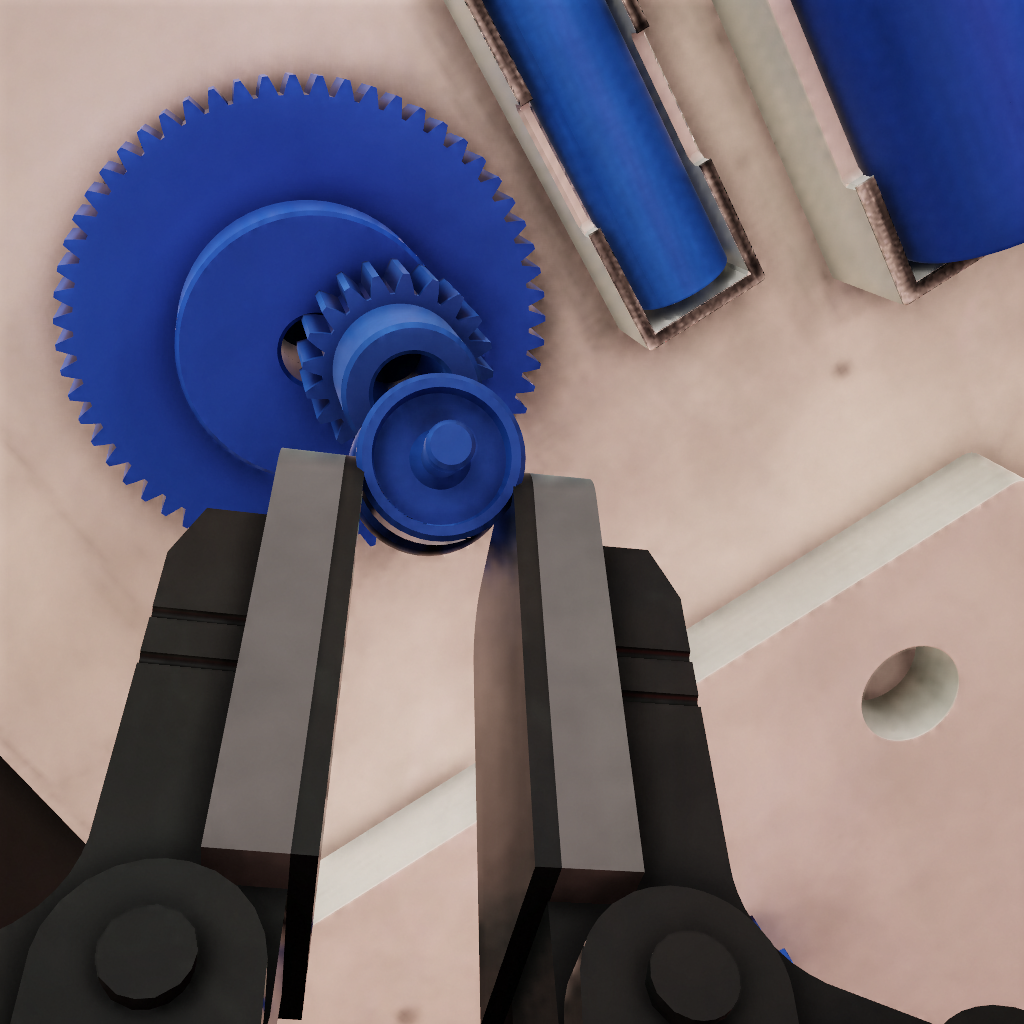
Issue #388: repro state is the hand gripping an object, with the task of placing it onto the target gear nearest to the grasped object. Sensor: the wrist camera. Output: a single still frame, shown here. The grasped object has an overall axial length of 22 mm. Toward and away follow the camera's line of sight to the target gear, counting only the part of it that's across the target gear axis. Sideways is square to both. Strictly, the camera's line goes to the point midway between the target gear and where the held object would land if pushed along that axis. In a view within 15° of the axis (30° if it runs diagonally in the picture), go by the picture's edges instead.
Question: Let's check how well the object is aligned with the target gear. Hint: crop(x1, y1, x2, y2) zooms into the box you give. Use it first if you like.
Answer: crop(120, 200, 710, 790)
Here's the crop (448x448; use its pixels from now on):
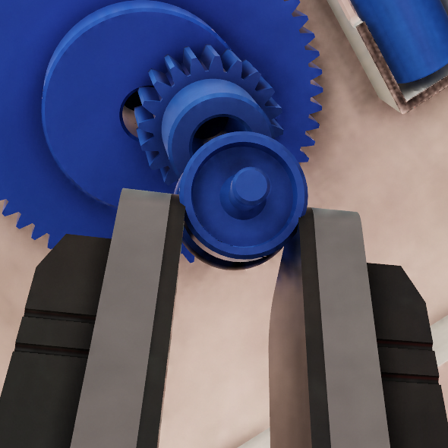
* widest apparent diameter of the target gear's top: 109 px
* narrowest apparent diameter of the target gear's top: 104 px
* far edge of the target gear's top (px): (246, 192)
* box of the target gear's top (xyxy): [168, 93, 275, 198]
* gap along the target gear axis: 22 mm
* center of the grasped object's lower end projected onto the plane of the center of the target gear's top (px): (207, 157)
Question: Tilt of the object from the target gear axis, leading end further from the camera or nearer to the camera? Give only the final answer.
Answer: further
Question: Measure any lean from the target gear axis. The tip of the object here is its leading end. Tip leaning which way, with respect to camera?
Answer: Away from the camera.
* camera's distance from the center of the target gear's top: 13.0 cm
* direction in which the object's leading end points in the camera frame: [-0.15, 0.07, 0.99]
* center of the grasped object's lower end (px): (233, 209)
